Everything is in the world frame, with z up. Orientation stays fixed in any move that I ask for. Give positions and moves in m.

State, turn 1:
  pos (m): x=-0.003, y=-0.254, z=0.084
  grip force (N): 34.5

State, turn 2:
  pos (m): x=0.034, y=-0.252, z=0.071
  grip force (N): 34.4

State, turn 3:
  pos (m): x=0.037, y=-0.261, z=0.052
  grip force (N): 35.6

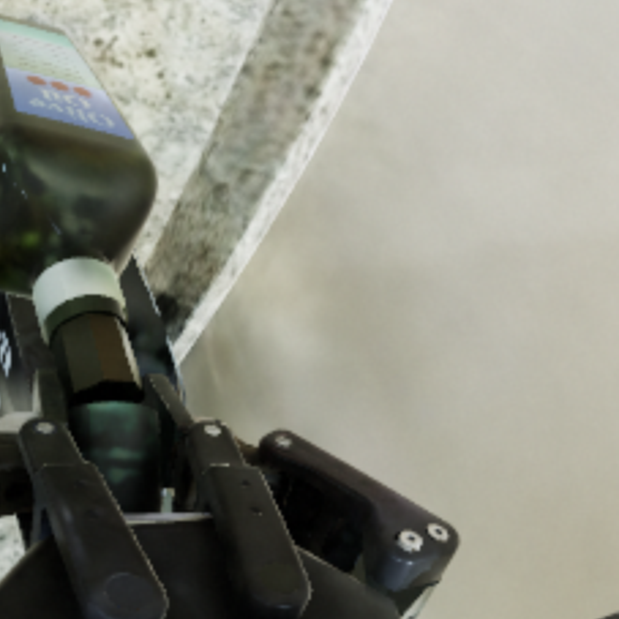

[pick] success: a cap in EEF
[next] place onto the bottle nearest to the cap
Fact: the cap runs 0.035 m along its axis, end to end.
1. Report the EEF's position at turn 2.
x=0.034, y=-0.252, z=0.071
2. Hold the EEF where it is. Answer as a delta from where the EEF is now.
x=0.000, y=0.000, z=0.000
